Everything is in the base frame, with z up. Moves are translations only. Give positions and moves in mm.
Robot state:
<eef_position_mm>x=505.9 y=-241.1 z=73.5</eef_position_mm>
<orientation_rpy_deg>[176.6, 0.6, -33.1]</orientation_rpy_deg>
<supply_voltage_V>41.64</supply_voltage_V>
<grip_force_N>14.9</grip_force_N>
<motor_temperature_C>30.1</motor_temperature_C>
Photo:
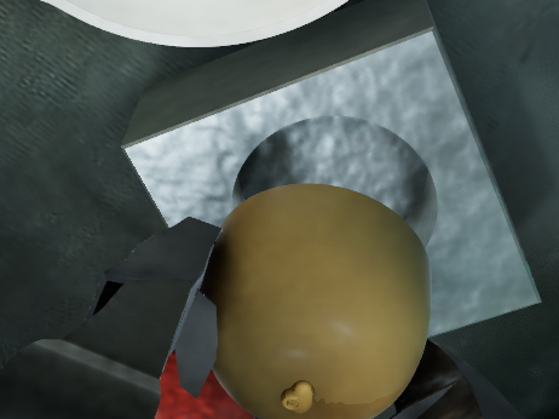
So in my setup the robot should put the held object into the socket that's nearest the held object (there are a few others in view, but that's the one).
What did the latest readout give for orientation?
[176.6, 0.6, -33.1]
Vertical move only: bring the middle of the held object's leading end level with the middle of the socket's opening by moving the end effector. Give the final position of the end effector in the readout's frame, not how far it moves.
x=505.9 y=-241.1 z=35.9
